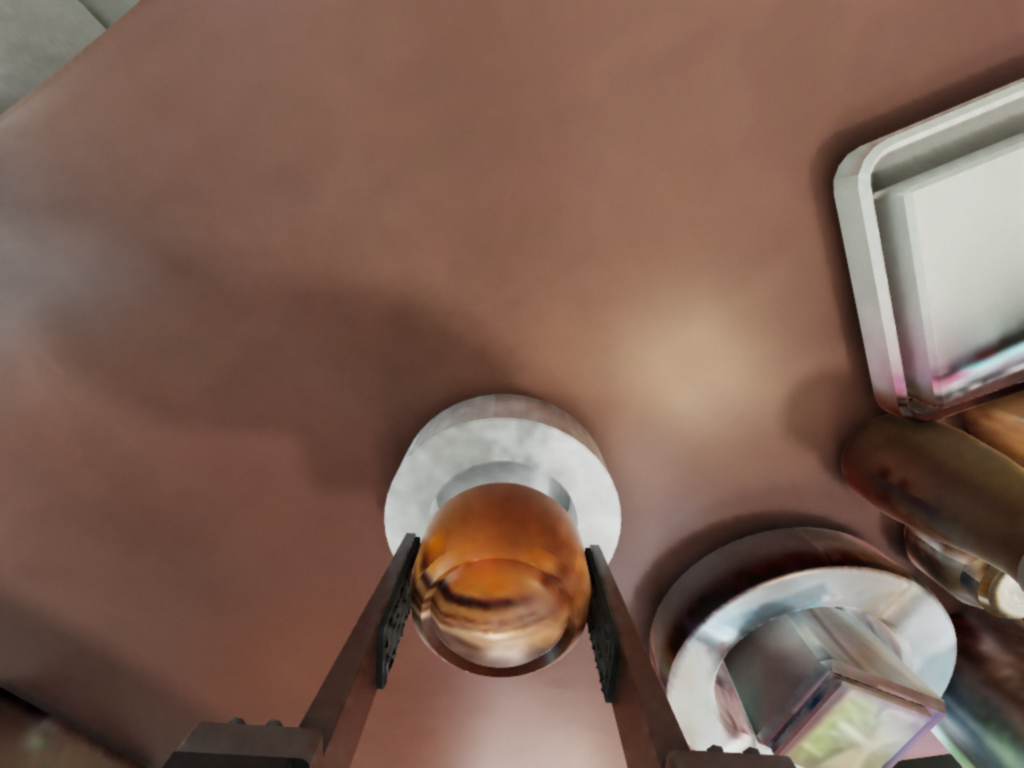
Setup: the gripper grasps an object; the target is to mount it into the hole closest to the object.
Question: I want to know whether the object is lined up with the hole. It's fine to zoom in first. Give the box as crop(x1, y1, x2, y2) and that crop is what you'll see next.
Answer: crop(330, 330, 690, 690)
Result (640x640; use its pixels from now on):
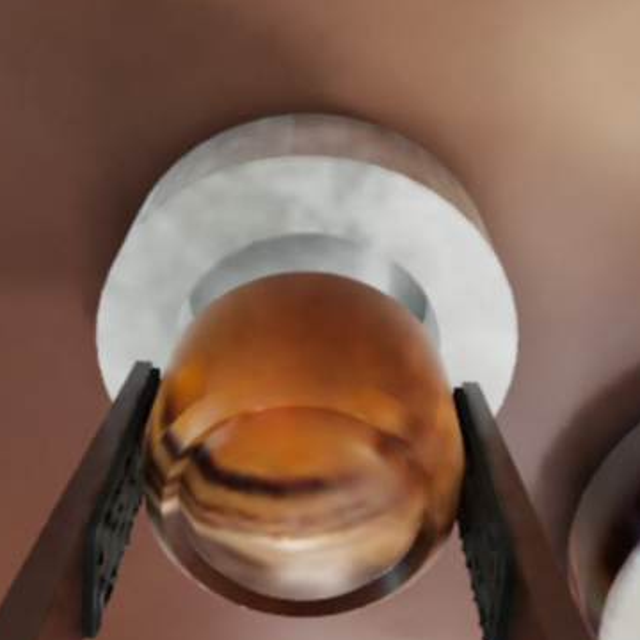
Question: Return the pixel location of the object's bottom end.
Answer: (307,382)
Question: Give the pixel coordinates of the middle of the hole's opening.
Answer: (307,351)
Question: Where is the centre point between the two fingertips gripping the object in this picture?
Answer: (304,417)
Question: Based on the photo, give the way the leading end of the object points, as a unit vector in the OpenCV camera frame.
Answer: [0.01, -0.32, 0.95]
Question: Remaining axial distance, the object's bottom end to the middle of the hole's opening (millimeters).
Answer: 20.2 mm
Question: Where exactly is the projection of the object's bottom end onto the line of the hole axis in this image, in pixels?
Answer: (306,403)
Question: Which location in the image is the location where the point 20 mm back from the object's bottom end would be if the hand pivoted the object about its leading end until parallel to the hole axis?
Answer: (305,443)
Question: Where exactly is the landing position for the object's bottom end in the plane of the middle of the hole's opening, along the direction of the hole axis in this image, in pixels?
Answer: (308,331)
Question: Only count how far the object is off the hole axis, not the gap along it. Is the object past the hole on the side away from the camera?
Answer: No
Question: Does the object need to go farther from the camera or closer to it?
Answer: Farther from the camera, by 6.3 mm.
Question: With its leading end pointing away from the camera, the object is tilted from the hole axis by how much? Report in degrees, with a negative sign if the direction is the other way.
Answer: -0.6
